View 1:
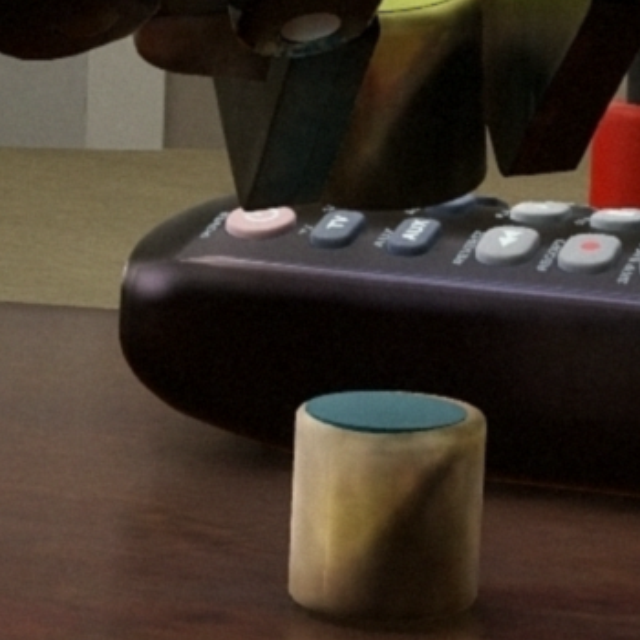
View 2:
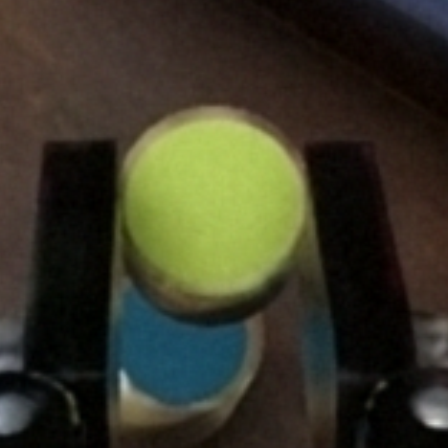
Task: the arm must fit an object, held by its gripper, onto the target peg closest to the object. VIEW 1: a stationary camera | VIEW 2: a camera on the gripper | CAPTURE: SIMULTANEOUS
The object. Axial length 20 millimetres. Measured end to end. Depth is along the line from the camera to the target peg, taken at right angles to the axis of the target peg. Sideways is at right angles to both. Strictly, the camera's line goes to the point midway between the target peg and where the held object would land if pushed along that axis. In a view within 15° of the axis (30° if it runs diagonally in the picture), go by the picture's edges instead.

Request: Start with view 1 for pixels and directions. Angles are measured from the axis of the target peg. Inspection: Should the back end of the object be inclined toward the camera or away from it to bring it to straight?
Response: The back end should be inclined 11.3° away from the camera.
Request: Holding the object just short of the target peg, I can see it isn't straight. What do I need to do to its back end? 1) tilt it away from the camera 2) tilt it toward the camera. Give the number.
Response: 1
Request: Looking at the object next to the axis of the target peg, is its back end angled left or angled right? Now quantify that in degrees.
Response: Left, 4.8°
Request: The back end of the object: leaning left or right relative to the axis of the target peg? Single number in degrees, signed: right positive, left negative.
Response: -4.8
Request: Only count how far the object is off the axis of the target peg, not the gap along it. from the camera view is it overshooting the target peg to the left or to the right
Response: to the left
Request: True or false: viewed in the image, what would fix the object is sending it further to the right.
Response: True
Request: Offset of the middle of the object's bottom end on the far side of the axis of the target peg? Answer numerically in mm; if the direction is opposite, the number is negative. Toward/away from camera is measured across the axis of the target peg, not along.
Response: 2.2
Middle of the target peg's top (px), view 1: x=392, y=406
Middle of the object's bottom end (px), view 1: x=390, y=181
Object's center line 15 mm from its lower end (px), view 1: x=384, y=31
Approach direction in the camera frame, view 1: [-0.06, 0.99, 0.13]
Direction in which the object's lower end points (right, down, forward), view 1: [0.01, 0.94, 0.33]
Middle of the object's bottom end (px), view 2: x=209, y=239
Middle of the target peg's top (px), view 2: x=185, y=328
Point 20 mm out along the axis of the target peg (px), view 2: x=213, y=266
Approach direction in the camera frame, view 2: [-0.13, 0.31, 0.94]
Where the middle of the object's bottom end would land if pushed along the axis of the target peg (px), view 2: x=180, y=308
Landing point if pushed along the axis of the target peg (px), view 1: x=380, y=401
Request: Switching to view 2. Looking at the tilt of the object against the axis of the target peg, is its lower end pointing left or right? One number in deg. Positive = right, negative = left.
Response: 3.3
